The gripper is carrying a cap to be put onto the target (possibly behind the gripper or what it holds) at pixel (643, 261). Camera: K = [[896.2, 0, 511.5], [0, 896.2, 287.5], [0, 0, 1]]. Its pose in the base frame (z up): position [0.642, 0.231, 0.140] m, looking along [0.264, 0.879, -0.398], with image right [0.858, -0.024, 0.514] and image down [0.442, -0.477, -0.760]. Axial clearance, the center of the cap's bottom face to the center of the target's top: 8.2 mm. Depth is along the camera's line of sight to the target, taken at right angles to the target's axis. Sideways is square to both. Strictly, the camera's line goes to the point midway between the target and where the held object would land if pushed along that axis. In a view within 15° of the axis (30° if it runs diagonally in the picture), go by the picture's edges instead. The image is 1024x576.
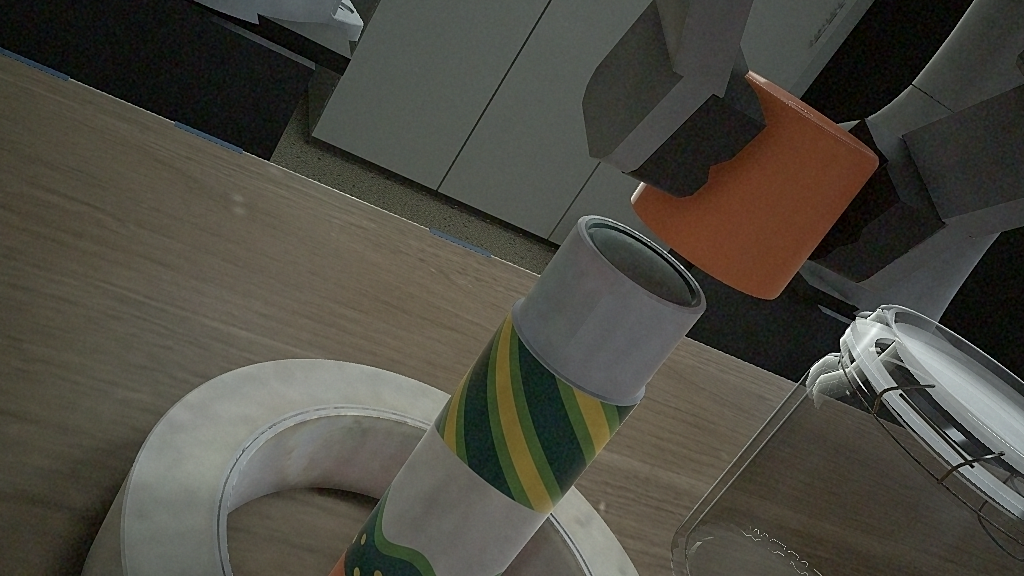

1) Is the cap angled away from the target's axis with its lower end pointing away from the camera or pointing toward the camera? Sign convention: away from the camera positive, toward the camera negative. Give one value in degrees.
-1.1

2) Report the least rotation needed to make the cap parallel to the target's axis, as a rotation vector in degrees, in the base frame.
[2, 1, 0]

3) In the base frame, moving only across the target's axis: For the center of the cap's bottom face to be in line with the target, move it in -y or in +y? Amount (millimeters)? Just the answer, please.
3.7 mm +y

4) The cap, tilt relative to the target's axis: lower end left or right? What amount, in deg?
1.8° right

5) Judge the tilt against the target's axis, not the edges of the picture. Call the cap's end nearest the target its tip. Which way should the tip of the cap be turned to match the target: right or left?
Left

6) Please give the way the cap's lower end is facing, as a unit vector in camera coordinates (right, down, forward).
[-0.50, 0.78, 0.38]

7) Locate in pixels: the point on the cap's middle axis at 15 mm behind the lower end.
(763, 162)

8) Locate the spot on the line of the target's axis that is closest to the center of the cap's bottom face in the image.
(674, 220)

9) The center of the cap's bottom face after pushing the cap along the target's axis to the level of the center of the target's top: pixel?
(672, 285)

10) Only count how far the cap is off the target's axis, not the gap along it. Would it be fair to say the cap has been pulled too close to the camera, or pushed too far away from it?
pulled

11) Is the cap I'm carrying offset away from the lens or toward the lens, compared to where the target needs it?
It's offset toward the lens.

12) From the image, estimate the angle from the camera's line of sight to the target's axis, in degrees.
72.7

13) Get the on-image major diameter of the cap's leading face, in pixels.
177

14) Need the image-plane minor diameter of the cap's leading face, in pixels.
40

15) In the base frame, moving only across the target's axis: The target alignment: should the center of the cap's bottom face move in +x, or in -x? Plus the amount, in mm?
4.8 mm -x

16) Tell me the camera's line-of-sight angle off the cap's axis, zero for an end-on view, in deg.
76.9

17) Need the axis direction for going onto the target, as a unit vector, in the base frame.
[0.00, 0.00, -1.00]

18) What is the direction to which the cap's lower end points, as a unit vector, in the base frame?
[0.02, -0.03, -1.00]

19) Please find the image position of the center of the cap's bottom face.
(704, 245)
